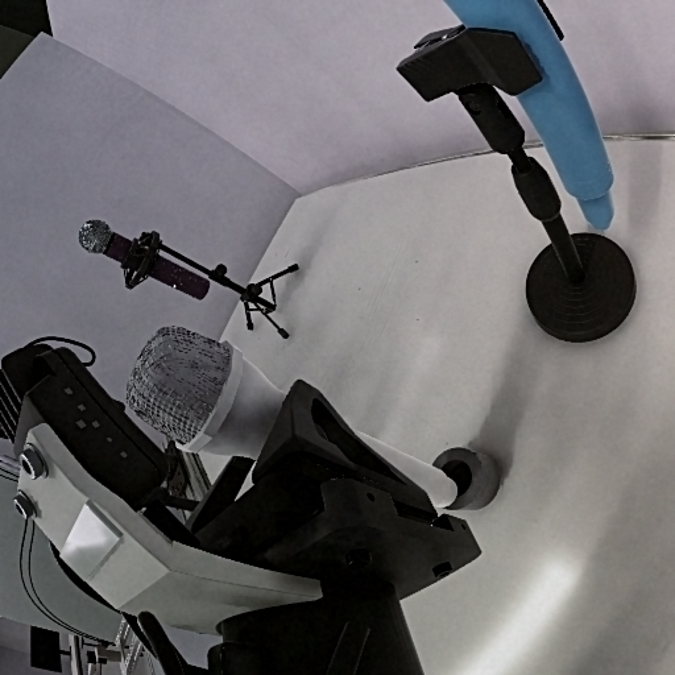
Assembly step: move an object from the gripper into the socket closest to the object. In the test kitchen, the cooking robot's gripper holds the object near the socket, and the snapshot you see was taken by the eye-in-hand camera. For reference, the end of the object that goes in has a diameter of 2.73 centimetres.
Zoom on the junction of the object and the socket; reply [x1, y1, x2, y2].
[370, 440, 510, 580]
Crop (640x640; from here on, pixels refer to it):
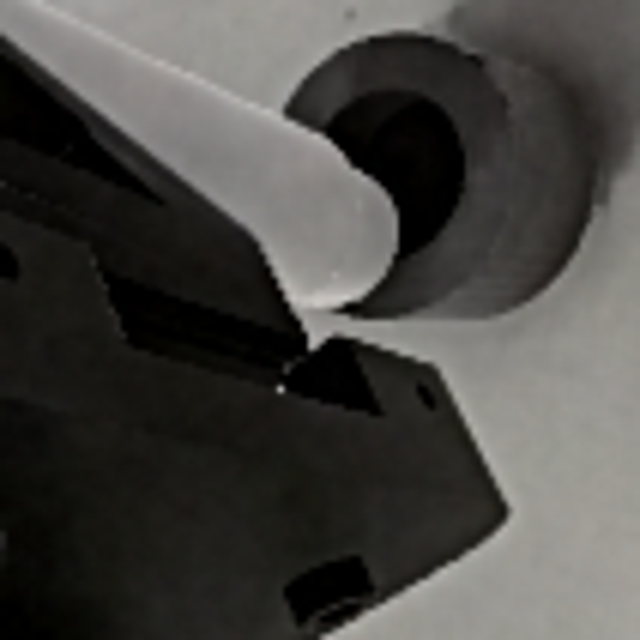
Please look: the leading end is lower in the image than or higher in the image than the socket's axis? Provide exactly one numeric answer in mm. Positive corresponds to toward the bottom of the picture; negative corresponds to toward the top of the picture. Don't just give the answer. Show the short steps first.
Leading end at [339, 239], socket at [384, 174]
Gap along the axis ≈ 4.3 mm
Pushed straight in, it lands at [351, 240]
Its miss has a component of 70.3 px toward the bottom of the picture
Scale that way ≈ 5.59 px/mm
Offset = 70.3 / 5.59 = 12.6 mm
Answer: 12.6
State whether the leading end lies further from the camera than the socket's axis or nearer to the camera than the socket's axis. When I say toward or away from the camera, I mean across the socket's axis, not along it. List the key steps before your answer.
Leading end at [339, 239], socket at [384, 174]
Gap along the axis ≈ 4.3 mm
Pushed straight in, it lands at [351, 240]
Its miss has a component of 19.4 px further from the camera
Scale that way ≈ 4.89 px/mm
Offset = 19.4 / 4.89 = 4.0 mm
Answer: further
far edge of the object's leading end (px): [282, 229]
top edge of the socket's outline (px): [400, 87]
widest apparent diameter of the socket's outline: 178 px
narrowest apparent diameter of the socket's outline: 153 px
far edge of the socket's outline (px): [309, 164]
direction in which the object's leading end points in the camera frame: [0.69, 0.48, 0.54]
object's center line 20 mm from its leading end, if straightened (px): [281, 232]
